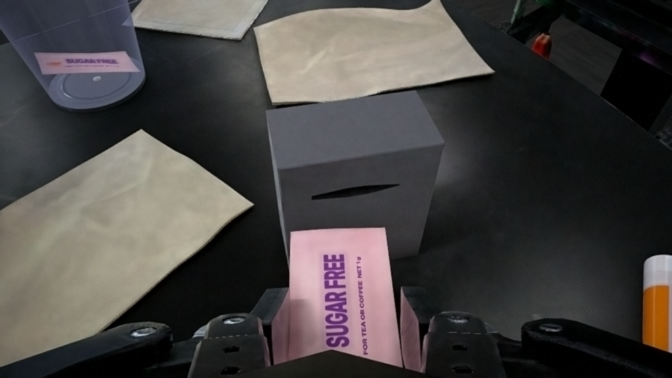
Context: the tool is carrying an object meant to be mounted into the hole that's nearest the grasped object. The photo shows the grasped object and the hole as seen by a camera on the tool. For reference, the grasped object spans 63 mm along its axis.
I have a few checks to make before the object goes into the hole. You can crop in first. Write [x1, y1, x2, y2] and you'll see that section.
[200, 78, 500, 378]
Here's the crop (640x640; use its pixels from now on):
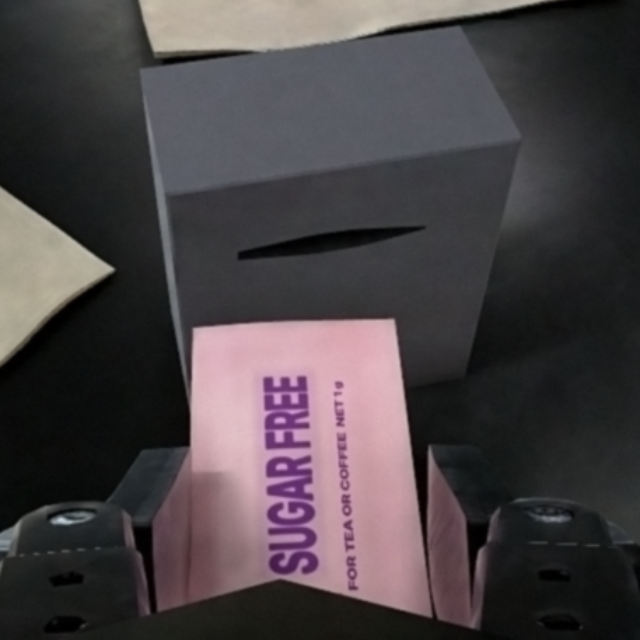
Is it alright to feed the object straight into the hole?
Not yet. Tilt the object's rear end 11° to the right, pivoting on its leading end. Move the object 11.3 mm to the right and 10.0 mm further from the camera. Then push it straight in.
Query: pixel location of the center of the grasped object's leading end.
(294, 321)
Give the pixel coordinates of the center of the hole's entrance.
(333, 241)
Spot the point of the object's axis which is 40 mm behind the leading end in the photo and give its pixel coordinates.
(305, 545)
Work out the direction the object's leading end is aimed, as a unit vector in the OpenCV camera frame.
[-0.04, -0.78, 0.63]
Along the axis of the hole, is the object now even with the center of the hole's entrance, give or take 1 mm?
no
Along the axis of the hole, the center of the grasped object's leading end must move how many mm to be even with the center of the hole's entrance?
22.8 mm
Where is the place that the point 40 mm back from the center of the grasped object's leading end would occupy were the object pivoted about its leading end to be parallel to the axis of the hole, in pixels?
(354, 533)
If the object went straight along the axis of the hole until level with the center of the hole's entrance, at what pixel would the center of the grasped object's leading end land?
(267, 227)
